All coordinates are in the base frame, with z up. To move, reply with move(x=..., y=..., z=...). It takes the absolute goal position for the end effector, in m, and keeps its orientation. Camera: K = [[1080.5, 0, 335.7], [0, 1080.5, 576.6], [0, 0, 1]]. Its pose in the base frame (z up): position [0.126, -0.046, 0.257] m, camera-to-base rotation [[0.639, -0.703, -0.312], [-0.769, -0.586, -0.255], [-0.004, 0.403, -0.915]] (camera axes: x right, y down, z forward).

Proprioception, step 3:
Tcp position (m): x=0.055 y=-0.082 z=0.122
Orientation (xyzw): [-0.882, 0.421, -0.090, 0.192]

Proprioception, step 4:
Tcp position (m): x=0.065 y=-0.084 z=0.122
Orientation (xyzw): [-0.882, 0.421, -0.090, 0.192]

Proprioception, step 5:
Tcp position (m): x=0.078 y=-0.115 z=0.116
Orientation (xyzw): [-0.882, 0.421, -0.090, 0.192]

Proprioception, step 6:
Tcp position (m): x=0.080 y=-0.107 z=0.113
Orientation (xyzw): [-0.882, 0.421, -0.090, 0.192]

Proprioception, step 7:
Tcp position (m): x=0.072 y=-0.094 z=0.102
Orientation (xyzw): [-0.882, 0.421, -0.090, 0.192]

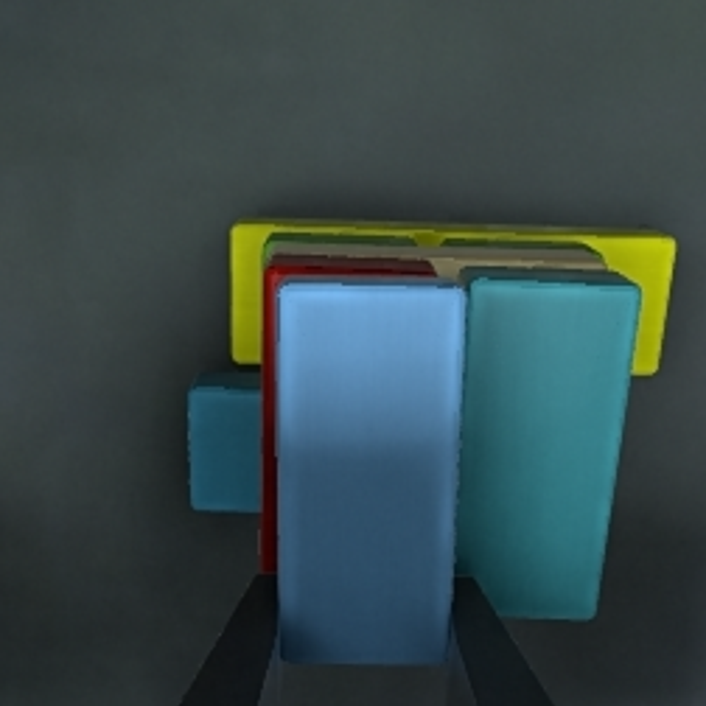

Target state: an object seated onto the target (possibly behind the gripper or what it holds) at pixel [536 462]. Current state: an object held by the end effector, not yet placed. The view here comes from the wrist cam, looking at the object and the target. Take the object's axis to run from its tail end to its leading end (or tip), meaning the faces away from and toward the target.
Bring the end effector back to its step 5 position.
move(x=0.078, y=-0.115, z=0.116)
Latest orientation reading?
[-0.882, 0.421, -0.090, 0.192]
